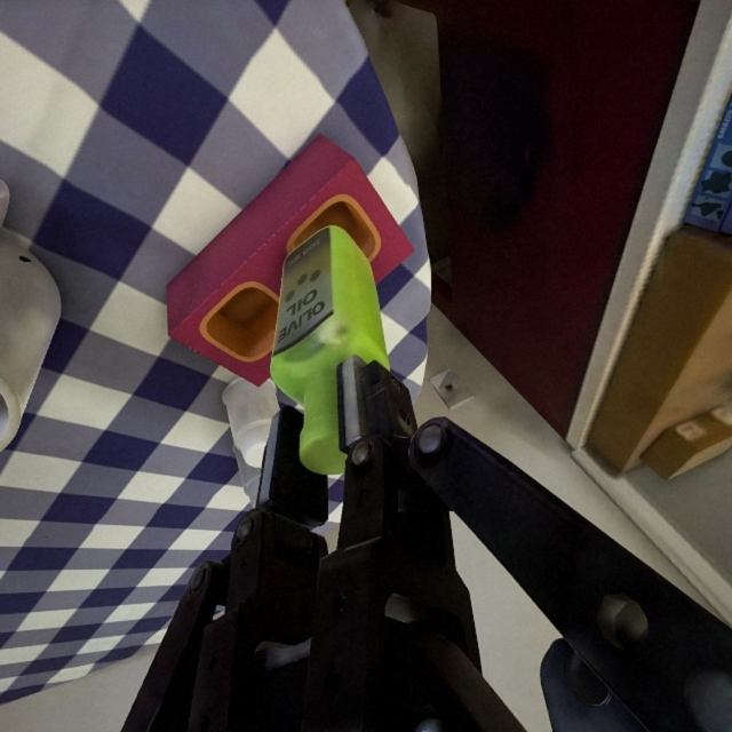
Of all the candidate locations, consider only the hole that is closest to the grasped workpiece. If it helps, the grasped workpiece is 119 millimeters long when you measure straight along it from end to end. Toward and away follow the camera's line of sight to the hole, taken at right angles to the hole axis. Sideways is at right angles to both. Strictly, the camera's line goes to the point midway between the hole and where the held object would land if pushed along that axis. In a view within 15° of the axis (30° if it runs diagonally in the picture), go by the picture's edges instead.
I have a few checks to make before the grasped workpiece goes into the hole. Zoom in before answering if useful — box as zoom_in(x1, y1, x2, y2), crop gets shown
zoom_in(240, 140, 600, 500)
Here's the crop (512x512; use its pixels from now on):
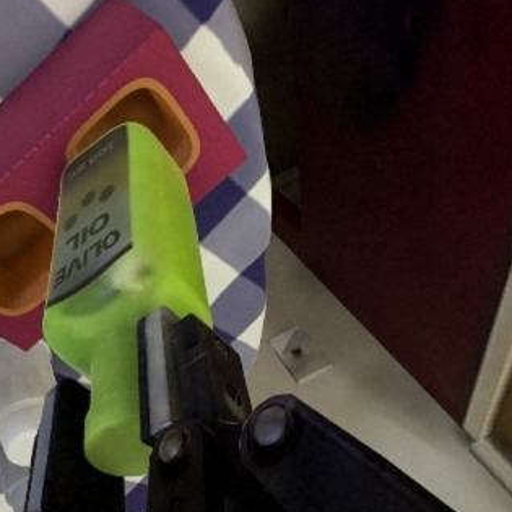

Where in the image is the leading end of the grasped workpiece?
[125, 181]

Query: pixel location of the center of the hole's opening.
[136, 152]

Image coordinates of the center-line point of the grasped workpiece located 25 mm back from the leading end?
[128, 217]

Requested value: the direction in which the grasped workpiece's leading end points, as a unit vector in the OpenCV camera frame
[-0.12, -0.68, 0.72]

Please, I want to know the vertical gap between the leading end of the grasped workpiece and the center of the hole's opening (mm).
11.3

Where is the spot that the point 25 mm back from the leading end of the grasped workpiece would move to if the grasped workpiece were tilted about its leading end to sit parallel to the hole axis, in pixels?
[147, 213]

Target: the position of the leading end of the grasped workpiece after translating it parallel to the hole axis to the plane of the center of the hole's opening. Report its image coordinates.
[116, 168]

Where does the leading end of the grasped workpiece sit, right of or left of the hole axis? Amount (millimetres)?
10.0 mm left

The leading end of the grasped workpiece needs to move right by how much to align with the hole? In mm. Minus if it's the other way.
10.0

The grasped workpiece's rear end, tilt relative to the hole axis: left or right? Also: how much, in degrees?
13° left

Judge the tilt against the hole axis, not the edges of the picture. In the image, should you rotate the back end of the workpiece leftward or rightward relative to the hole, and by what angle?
Rightward, 13°

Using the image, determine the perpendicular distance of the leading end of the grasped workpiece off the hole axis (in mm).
10.0
